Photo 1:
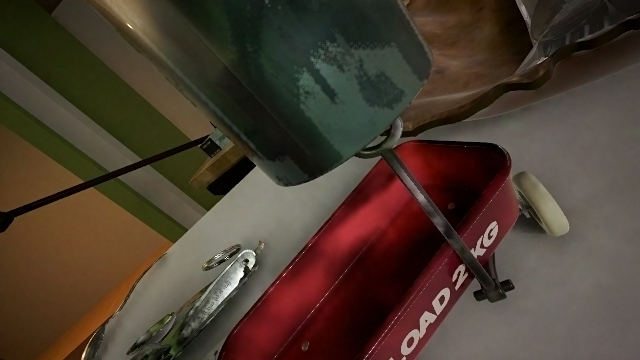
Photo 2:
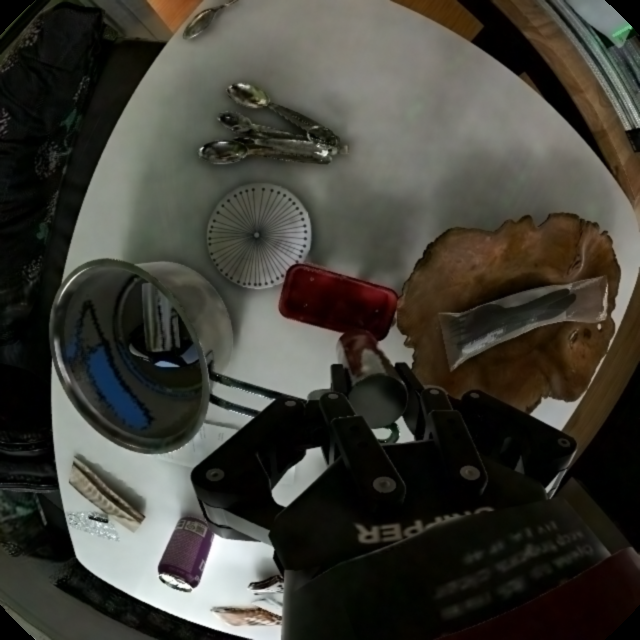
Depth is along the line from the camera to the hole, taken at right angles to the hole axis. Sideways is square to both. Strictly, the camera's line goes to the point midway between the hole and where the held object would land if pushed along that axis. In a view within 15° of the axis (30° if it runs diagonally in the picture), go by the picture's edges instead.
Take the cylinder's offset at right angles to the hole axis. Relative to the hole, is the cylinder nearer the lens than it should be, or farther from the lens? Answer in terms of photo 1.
Nearer

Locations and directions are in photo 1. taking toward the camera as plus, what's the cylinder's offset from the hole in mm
+19.9 mm

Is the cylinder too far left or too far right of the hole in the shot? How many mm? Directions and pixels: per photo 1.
Right, 21.9 mm
